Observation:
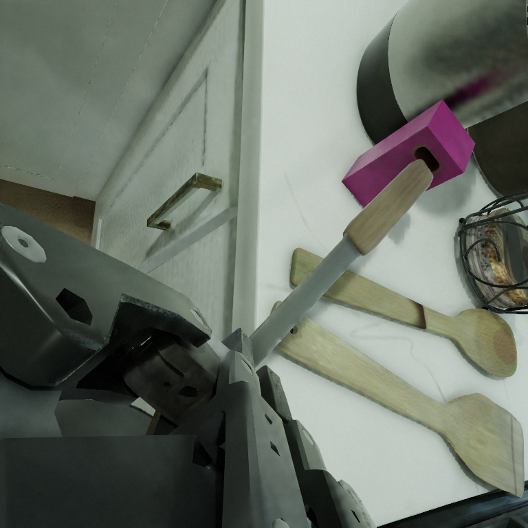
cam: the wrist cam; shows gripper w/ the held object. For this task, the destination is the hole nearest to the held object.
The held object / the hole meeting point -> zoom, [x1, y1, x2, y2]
[370, 110, 490, 230]
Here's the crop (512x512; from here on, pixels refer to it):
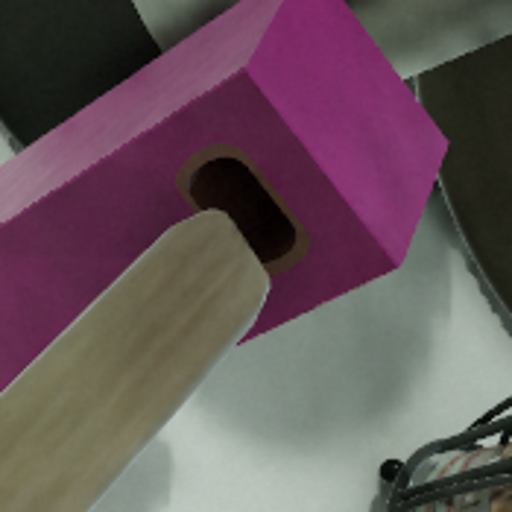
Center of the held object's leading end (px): (232,252)
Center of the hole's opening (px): (242,211)
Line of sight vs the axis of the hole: 32°
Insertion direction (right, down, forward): [0.50, -0.67, 0.55]
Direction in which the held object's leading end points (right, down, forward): [0.63, -0.55, 0.55]
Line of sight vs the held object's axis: 31°
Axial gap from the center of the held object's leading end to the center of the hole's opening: 15.6 mm
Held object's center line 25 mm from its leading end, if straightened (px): (187,342)
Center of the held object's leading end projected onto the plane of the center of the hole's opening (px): (258,201)
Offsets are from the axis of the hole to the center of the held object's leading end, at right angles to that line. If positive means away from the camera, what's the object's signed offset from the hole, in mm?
-2.7 mm
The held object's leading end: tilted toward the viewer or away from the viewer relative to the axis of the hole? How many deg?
Away, 4°
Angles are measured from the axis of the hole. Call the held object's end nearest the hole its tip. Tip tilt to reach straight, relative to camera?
4° toward the camera.
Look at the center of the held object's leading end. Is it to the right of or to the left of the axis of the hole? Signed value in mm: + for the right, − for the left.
1.6
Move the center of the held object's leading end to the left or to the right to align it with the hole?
Left
